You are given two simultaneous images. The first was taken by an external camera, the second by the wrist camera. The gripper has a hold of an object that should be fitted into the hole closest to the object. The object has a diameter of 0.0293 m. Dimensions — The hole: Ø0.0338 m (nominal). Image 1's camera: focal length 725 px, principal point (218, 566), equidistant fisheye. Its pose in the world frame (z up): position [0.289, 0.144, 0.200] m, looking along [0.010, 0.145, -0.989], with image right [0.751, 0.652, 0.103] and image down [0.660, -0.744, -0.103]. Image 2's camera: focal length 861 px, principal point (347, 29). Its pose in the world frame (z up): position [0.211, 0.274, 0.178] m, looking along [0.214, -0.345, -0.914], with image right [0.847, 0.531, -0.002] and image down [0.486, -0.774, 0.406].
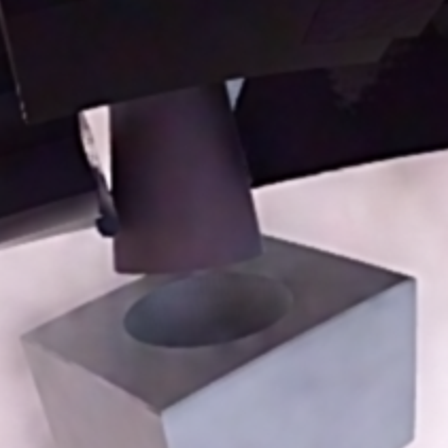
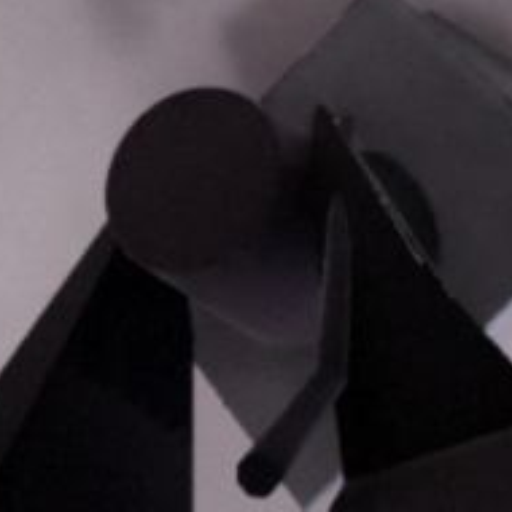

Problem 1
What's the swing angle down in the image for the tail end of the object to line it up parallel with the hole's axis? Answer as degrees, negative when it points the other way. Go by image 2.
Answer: 12

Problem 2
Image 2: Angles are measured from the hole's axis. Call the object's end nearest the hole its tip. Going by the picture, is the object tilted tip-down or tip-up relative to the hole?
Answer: tip-down

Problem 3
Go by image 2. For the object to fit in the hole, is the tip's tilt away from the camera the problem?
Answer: Yes

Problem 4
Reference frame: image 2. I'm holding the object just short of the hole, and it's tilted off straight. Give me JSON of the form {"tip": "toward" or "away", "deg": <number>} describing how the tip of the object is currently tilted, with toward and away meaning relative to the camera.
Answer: {"tip": "away", "deg": 2}

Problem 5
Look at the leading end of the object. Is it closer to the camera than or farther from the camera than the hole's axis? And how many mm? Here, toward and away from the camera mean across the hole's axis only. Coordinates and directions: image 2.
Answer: 2 mm farther

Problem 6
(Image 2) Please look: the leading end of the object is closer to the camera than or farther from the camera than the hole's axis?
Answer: farther

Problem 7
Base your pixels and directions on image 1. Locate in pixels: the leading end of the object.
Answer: (188, 258)

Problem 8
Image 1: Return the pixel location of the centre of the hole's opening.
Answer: (207, 306)

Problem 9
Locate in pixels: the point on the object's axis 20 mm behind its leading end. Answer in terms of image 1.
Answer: (176, 158)

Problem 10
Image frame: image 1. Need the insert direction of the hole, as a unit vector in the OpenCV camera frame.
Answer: [0.14, 0.69, 0.71]

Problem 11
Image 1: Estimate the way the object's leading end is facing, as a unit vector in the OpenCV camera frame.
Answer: [0.11, 0.83, 0.55]

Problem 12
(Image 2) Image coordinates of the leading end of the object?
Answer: (296, 239)

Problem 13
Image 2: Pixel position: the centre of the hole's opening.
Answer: (333, 248)

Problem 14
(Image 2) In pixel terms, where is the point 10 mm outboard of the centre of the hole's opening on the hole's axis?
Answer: (310, 250)

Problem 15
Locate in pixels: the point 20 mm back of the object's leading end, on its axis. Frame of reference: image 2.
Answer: (241, 207)

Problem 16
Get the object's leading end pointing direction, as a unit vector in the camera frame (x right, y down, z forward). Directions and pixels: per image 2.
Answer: [0.29, 0.42, 0.86]

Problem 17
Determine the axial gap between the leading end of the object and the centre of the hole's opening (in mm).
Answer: 10

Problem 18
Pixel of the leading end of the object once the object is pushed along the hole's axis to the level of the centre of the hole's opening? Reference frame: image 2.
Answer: (320, 239)

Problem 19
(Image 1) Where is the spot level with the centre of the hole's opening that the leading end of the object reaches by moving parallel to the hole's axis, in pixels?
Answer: (197, 304)
